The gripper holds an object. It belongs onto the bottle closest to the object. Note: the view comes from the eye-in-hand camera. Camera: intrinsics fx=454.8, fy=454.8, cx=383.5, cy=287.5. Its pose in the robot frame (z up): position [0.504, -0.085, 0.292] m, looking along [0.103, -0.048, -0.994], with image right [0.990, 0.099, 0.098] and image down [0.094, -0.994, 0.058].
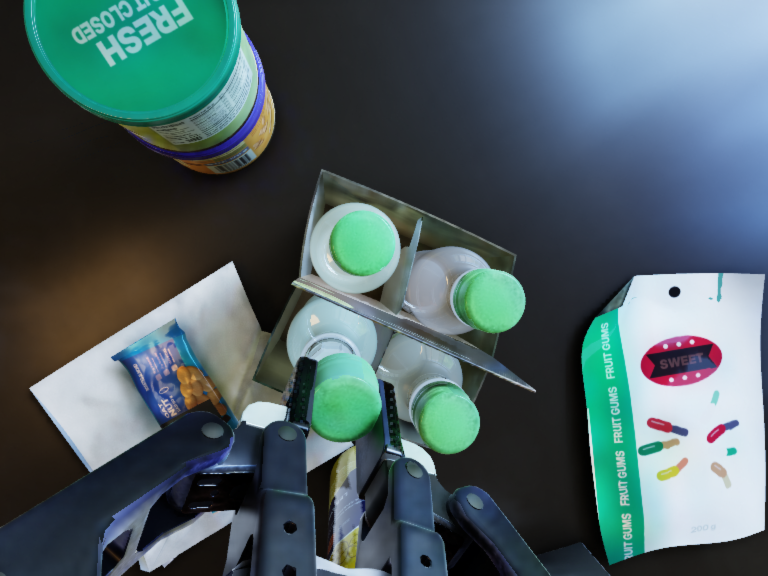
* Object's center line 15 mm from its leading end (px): [343, 406]
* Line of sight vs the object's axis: 27 deg
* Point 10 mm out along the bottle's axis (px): [329, 380]
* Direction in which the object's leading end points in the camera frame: [-0.14, -0.26, 0.95]
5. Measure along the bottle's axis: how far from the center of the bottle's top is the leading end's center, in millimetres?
Unclear from nearly end-on: about 0 to 15 mm. A look from the side would help.
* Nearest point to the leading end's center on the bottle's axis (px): [328, 382]
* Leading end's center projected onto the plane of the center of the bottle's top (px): [341, 377]
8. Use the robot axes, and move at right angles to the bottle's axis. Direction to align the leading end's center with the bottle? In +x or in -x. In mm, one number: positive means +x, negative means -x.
-4.6
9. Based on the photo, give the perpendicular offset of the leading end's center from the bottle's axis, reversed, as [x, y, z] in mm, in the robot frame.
[-4.6, 1.0, 0.0]
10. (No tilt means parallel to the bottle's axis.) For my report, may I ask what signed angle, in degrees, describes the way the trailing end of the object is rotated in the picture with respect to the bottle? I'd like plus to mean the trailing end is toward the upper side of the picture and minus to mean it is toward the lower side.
-12°
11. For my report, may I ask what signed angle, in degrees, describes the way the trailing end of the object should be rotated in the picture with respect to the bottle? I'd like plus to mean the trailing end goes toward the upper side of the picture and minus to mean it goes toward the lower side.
+12°
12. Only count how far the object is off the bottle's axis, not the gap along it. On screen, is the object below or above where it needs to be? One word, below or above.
below
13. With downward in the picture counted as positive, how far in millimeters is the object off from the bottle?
+1.4 mm
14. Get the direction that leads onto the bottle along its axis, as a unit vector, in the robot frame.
[0.00, 0.00, -1.00]
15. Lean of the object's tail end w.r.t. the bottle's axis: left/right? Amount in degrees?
Right, 3 deg
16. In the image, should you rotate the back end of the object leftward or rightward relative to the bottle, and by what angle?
Leftward, 3°
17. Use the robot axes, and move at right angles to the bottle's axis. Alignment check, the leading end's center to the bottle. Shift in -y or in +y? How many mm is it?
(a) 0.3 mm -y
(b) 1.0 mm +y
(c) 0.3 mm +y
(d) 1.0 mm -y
b
